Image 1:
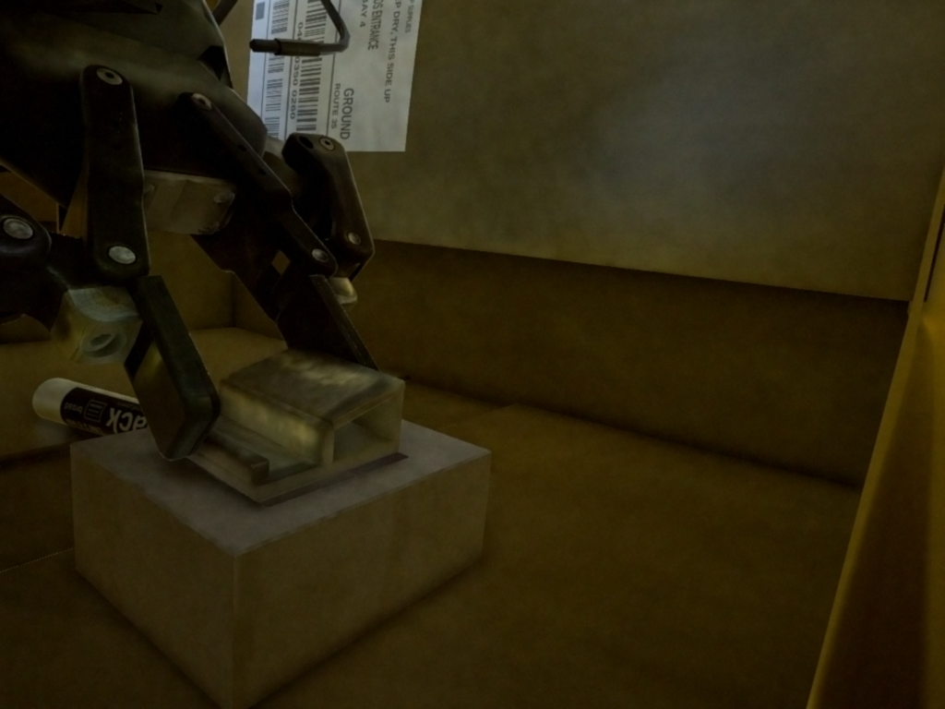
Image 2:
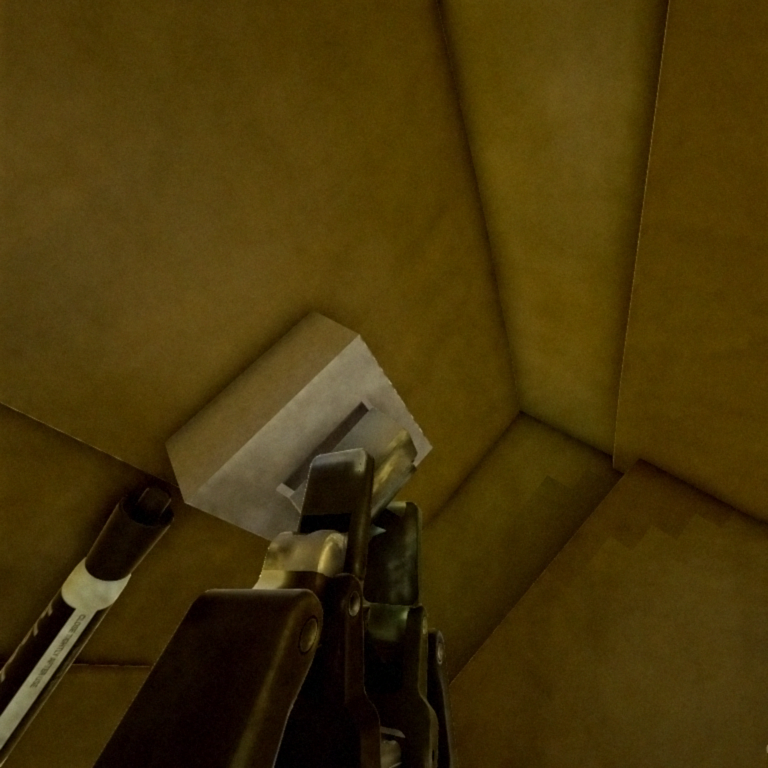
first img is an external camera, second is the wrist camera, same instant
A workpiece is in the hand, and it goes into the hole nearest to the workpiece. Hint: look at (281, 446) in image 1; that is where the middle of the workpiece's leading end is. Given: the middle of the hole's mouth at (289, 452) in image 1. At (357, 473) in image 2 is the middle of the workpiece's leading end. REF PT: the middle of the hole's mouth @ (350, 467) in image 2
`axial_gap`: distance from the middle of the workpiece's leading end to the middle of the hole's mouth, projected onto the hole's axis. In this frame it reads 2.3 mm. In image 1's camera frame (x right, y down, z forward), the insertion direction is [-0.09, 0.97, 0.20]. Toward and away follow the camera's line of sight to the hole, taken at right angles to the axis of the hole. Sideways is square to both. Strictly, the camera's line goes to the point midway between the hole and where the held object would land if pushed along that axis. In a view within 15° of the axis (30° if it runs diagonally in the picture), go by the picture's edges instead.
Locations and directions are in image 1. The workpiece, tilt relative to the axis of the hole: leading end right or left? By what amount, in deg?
Left, 0.2 deg
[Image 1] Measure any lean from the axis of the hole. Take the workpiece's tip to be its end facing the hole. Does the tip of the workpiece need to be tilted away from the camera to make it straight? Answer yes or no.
no
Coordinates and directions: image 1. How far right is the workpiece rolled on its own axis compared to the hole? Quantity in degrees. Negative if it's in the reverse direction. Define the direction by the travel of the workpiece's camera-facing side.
-0.1
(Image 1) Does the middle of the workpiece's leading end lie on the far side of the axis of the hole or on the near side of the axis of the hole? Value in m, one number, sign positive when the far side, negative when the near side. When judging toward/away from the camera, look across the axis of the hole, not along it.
-0.0017
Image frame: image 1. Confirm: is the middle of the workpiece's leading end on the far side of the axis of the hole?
No
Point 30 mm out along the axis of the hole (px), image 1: (293, 338)
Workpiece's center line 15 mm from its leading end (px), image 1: (283, 389)
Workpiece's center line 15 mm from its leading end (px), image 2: (381, 496)
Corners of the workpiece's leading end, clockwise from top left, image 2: (372, 405), (409, 455), (345, 532), (287, 497)
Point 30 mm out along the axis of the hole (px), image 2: (399, 517)
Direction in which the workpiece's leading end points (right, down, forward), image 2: [-0.64, -0.38, 0.67]
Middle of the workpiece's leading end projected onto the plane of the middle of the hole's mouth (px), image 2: (354, 470)
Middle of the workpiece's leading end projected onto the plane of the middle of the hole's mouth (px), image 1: (281, 454)
